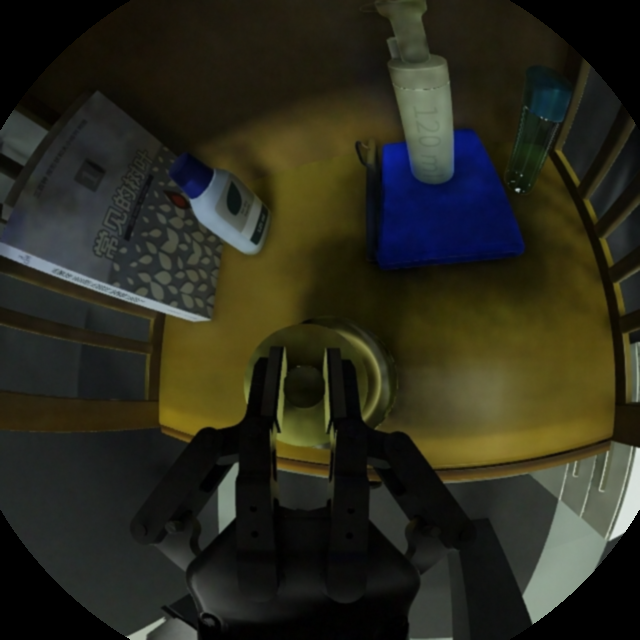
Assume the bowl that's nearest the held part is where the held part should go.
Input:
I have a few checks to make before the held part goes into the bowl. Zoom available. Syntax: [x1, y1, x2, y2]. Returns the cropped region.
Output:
[170, 290, 420, 540]
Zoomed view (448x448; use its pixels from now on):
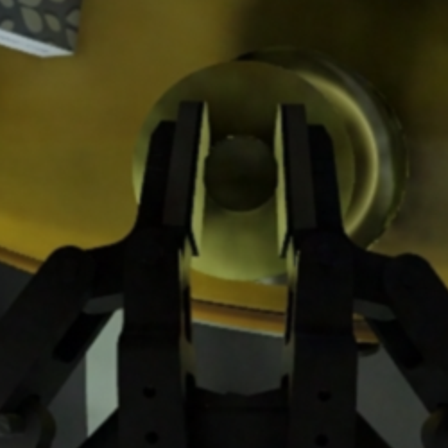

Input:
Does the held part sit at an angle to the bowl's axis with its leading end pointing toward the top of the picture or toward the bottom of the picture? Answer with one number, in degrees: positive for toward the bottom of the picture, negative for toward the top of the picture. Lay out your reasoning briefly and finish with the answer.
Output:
Leading end at (243, 171)
20 mm back along its center line: (241, 172)
If it were straight, that would be at (215, 172)
The difference has a component of 1.5 px toward the bottom of the picture
At about 3.43 px/mm, that's 1.5 / 3.43 = 0.4 mm
Its tail end leans asin(0.4 / 20) = 1° that way, so its leading end points toward the top of the picture
=> -1

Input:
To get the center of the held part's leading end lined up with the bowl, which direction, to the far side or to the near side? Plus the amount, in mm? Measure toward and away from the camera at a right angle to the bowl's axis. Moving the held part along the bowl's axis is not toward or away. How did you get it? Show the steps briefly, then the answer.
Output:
Leading end at (243, 171), bowl at (272, 166)
Gap along the axis ≈ 18.2 mm
Pushed straight in, it lands at (262, 170)
Its miss has a component of 9.4 px to the far side
Scale that way ≈ 2.56 px/mm
Offset = 9.4 / 2.56 = 3.7 mm
=> near side, 3.7 mm

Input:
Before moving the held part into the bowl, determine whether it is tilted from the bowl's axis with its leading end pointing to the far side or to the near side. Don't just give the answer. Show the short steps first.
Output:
Leading end at (243, 171)
20 mm back along its center line: (241, 172)
If it were straight, that would be at (215, 172)
The difference has a component of 23.6 px to the near side
At about 3.12 px/mm, that's 23.6 / 3.12 = 7.6 mm
Its tail end leans asin(7.6 / 20) = 22° that way, so its leading end points to the far side
=> far side
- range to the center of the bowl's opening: 16.9 cm
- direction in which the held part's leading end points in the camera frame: [-0.03, 0.23, 0.97]
